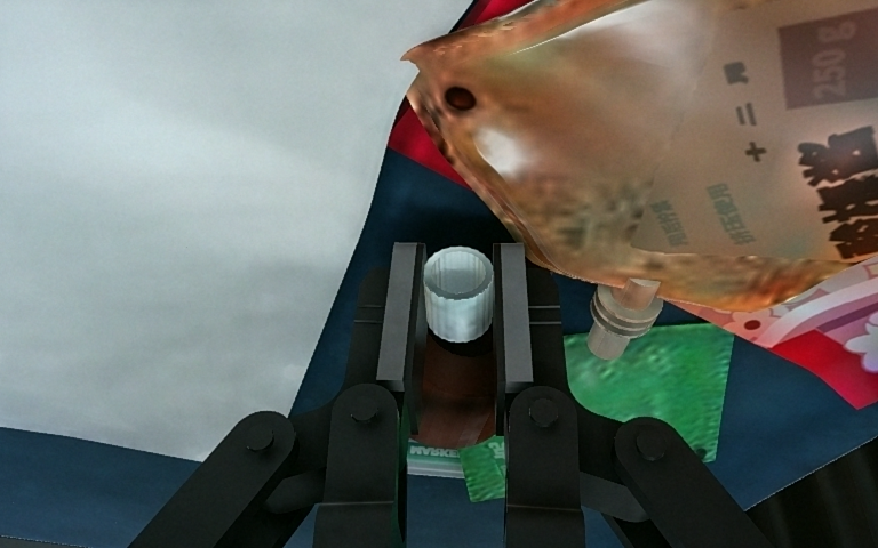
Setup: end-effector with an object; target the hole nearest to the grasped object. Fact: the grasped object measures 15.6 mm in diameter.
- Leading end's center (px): (459, 316)
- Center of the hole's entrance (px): (465, 322)
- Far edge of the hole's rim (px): (475, 292)
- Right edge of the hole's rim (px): (504, 336)
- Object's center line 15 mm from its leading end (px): (458, 276)
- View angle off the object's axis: 36°
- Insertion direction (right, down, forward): [-0.18, 0.62, 0.76]
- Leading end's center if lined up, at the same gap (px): (470, 309)
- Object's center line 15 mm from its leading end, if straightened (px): (473, 277)
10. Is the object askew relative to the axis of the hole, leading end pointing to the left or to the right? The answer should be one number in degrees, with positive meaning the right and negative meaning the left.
12
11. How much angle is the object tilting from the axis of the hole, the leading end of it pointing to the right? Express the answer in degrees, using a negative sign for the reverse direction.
12
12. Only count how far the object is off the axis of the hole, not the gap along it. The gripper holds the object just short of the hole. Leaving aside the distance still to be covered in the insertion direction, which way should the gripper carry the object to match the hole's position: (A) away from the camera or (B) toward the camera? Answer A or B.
A
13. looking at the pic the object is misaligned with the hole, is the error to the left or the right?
to the left
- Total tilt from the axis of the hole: 13°
